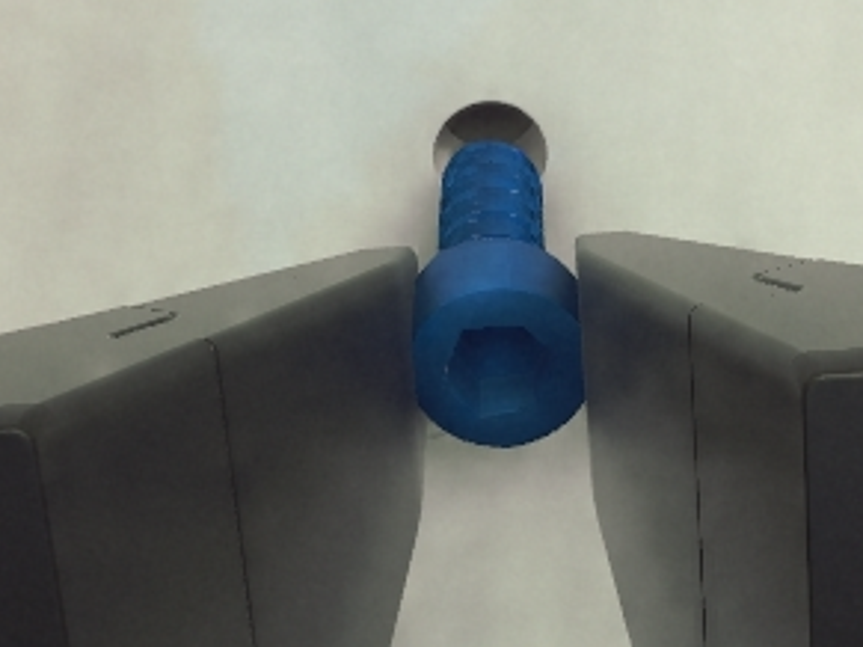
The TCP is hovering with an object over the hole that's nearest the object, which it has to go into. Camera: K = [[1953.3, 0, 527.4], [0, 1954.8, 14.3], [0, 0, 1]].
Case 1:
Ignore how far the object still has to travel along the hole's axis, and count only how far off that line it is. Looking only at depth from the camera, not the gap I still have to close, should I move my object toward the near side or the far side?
Toward the near side.

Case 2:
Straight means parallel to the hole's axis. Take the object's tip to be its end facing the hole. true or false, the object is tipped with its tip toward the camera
true

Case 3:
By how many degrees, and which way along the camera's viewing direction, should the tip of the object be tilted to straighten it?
5° away from the camera

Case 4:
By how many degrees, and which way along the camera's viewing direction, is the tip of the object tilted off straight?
5° toward the camera
